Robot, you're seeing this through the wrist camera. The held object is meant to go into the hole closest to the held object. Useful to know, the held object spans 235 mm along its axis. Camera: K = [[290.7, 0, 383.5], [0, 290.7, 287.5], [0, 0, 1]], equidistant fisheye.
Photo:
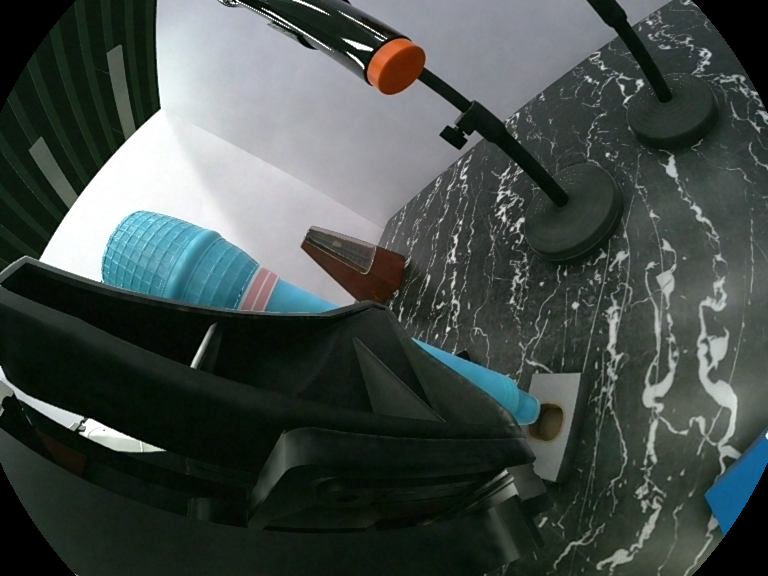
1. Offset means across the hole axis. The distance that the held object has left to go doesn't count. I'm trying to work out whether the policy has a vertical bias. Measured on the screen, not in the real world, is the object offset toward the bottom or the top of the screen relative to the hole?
Top
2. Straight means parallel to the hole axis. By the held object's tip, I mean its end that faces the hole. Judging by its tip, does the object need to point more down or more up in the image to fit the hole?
down
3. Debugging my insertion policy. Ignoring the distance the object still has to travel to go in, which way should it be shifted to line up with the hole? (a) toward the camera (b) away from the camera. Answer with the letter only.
a
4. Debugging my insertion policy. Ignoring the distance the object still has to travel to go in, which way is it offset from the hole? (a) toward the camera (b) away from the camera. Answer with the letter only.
b
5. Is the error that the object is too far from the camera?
Yes
